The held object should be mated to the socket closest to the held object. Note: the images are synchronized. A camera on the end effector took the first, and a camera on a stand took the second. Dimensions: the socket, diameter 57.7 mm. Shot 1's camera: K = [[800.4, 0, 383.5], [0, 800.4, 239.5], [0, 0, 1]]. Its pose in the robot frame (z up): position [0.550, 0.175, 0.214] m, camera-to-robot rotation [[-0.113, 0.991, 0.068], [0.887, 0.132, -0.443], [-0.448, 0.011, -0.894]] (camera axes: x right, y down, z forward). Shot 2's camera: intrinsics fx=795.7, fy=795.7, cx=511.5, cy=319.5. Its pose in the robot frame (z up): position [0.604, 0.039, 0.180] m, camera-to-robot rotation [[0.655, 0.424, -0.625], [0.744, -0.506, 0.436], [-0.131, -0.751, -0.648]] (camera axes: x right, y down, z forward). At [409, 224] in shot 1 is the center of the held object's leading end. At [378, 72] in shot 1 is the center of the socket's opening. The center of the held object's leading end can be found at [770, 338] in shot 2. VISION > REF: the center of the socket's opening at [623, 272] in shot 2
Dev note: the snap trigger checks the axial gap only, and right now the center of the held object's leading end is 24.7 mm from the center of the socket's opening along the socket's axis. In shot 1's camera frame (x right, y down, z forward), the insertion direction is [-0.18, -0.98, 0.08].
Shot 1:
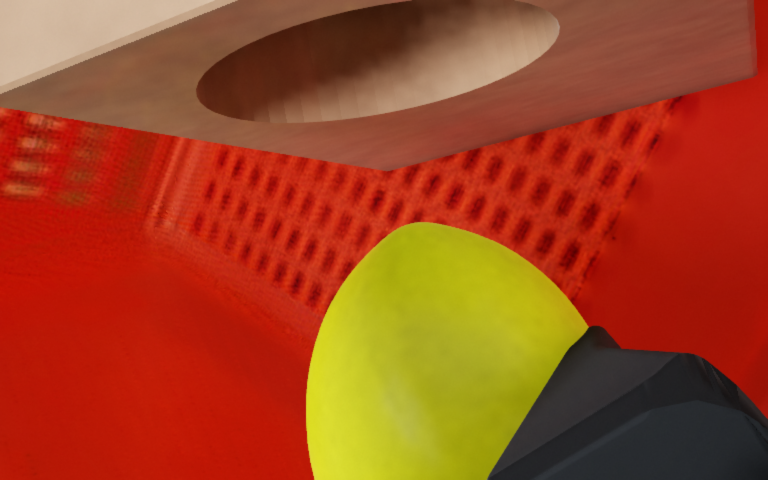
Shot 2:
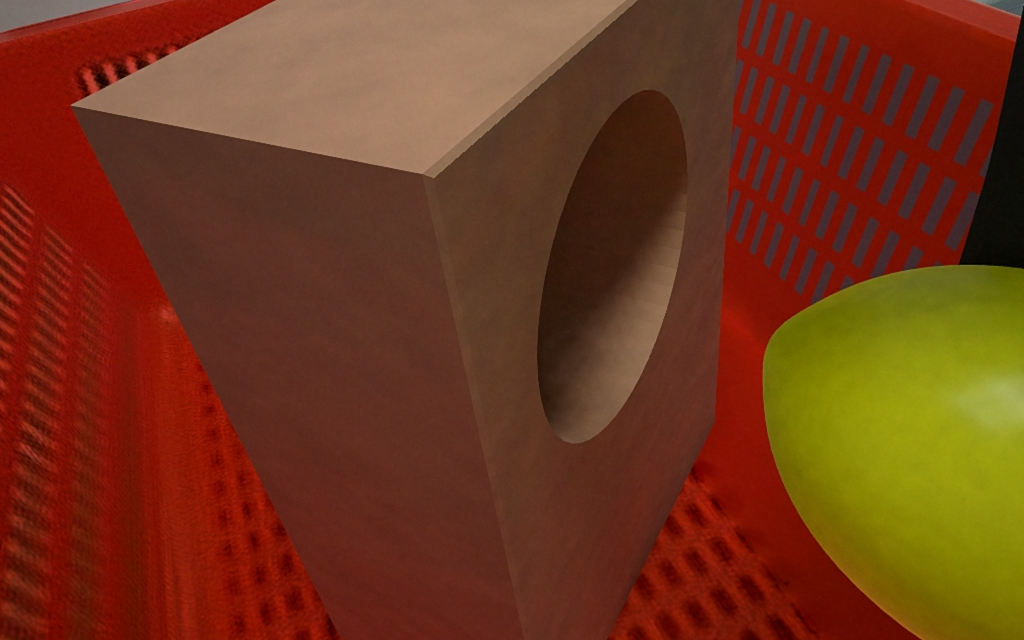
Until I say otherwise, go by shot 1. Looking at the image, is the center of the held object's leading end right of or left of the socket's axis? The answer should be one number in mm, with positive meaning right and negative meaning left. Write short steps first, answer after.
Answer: Leading end at [409, 224], socket at [378, 72]
Gap along the axis ≈ 24.7 mm
Pushed straight in, it lands at [383, 79]
Its miss has a component of 3.0 px right
Scale that way ≈ 6.11 px/mm
Offset = 3.0 / 6.11 = 0.5 mm
Answer: 0.5

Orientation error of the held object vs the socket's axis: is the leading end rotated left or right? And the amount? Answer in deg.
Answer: Left, 4°

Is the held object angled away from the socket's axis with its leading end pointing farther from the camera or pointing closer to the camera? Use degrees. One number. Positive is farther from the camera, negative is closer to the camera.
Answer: -17

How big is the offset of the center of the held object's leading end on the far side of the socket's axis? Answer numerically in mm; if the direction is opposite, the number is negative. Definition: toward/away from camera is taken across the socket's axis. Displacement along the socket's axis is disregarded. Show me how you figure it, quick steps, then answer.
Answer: Shot 1: leading end at [409, 224], socket at [378, 72]
Shot 2: leading end at [770, 338], socket at [623, 272]
Let g be the gap along the axis, d the offset away from shot 1's camera, and s the offset to the right in shot 1
s ≈ 0.5 mm
In shot 1 it looks 25.1 mm out along the axis: 0.96 g + 0.28 d = 25.1
In shot 2 it looks 4.6 mm across the axis (down is positive): 0.96 d - 0.28 s = 4.6
Solving: g = 24.7 mm, d = 4.9 mm
Answer: 4.9
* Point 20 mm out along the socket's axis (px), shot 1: [400, 193]
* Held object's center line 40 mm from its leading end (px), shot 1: [467, 440]
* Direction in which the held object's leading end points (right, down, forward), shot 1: [-0.26, -0.94, -0.21]
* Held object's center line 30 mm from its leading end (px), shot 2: [965, 441]
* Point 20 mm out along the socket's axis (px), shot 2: [745, 301]
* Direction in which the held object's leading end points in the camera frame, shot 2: [-0.83, -0.48, 0.27]
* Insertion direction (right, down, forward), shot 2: [-0.86, -0.24, 0.45]
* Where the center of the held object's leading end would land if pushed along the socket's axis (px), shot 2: [620, 301]

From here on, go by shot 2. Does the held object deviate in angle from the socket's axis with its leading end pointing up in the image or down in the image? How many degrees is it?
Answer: Up, 15°

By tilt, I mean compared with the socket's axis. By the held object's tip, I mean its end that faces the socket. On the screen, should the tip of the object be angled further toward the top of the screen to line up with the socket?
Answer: No
